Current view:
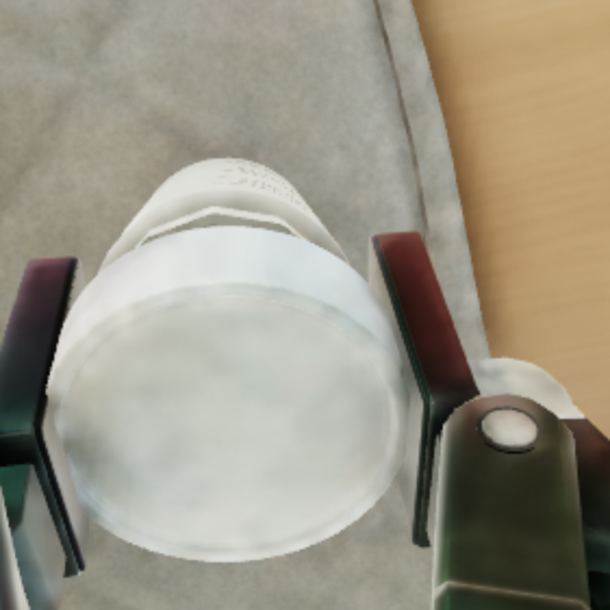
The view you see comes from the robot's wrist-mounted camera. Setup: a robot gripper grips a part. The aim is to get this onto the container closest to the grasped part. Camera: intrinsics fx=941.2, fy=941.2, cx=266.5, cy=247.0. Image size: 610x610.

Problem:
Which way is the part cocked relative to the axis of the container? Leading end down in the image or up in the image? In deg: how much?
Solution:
22 deg up
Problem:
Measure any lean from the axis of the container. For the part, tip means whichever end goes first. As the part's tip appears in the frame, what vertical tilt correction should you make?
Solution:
Tip tilted down
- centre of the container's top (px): [225, 345]
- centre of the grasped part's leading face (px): [228, 371]
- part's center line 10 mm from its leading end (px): [230, 425]
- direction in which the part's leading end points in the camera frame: [-0.05, -0.51, 0.86]
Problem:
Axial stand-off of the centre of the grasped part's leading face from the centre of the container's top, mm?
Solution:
Unclear from nearly end-on: probably 8 to 21 mm. A side view would help.
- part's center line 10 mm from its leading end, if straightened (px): [229, 395]
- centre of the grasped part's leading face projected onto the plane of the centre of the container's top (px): [227, 348]
